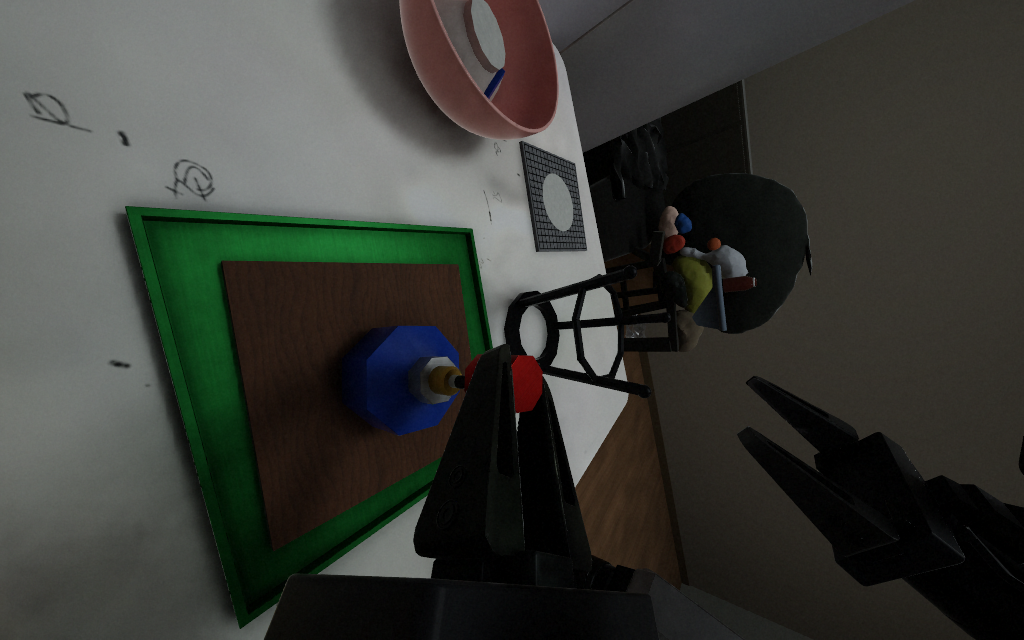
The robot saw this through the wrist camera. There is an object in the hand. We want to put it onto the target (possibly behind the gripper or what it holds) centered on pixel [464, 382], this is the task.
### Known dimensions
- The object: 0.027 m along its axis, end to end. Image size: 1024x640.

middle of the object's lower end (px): (483, 379)
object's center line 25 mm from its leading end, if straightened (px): (523, 382)
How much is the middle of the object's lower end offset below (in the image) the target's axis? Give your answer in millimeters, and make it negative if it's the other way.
-2.5
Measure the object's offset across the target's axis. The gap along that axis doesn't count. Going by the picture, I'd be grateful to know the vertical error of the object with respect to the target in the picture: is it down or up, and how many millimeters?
Up, 2.5 mm
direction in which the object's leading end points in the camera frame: [-0.73, 0.06, 0.68]
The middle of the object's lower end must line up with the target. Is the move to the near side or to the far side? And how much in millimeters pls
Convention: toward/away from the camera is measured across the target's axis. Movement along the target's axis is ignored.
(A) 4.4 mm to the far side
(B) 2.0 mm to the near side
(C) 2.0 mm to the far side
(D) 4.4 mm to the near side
C
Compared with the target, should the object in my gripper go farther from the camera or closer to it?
It should go farther from the camera.
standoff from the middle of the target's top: 16.3 mm
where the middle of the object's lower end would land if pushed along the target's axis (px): (462, 377)
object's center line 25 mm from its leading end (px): (522, 383)
